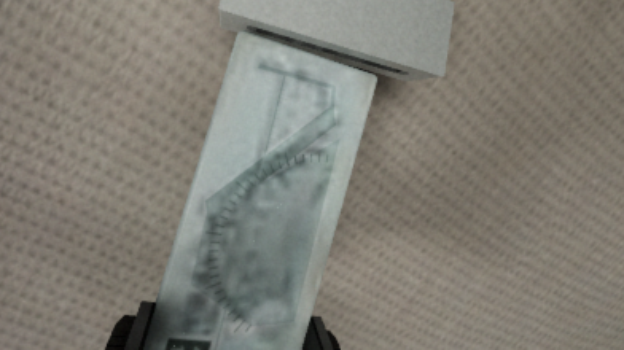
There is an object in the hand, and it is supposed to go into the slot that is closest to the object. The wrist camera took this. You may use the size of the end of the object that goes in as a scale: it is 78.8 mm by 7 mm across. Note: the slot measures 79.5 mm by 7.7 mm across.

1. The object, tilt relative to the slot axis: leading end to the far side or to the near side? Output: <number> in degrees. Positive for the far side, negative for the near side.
-7
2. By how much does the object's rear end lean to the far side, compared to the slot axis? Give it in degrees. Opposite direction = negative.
7
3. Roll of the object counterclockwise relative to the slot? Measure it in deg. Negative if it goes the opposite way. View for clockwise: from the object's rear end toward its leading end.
-2
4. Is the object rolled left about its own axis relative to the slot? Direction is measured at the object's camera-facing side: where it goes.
no
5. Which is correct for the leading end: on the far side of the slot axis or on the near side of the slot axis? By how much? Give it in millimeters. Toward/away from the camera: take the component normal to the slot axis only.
Hard to tell from this view: somewhere between 6.0 mm to the near side and 8.0 mm to the far side. I'd look again from closer, or from another side.
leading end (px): [312, 53]
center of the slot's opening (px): [331, 52]
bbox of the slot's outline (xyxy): [255, 27, 403, 72]
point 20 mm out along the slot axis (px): [323, 89]
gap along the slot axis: 2.5 mm
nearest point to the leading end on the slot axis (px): [330, 56]
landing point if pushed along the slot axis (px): [313, 49]
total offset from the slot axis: 10.0 mm
